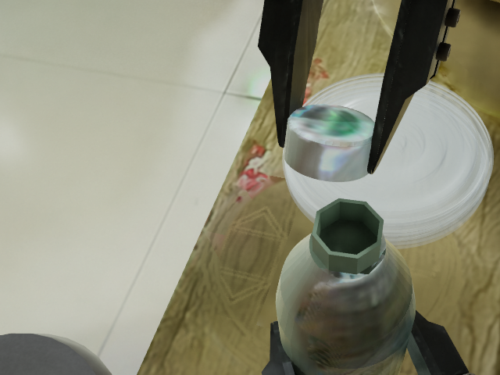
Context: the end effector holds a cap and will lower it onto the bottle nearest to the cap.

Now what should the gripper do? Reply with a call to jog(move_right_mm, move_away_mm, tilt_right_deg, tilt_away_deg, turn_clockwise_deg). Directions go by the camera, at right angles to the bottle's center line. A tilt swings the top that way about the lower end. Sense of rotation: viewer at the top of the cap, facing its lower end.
jog(7.2, -14.5, -8, -23, 0)
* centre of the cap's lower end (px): (327, 160)
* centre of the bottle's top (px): (347, 227)
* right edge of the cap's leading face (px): (372, 166)
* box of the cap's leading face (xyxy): [283, 140, 371, 183]
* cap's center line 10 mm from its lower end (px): (331, 133)
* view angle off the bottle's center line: 33 degrees
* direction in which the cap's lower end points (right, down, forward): [-0.08, 0.85, 0.51]
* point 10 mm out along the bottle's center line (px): (348, 210)
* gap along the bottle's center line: 1.9 cm
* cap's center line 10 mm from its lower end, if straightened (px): (327, 141)
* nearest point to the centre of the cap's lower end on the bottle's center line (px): (349, 195)
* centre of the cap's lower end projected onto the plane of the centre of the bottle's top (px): (327, 193)
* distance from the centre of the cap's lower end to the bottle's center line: 1.6 cm
